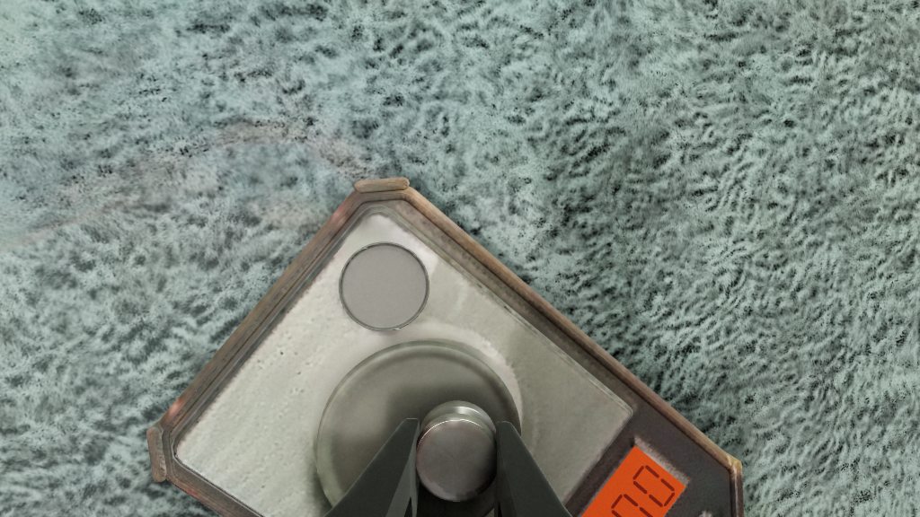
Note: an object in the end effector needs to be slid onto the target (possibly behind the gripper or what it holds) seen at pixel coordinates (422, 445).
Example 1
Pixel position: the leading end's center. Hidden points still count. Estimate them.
(457, 438)

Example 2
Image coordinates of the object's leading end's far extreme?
(469, 474)

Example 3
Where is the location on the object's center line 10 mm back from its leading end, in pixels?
(456, 458)

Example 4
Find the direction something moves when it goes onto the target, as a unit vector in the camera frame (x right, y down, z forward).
[-0.18, -0.06, 0.98]

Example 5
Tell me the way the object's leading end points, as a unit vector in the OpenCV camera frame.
[0.02, -0.05, 1.00]

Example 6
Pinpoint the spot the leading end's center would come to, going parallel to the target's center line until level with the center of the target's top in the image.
(454, 431)

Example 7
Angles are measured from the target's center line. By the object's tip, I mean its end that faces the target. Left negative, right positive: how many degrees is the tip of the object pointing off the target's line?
11°

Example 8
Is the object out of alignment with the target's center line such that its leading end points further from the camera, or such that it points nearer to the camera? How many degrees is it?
Further, 5°

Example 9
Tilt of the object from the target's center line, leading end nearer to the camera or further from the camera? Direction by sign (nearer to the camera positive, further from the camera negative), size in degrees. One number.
-5
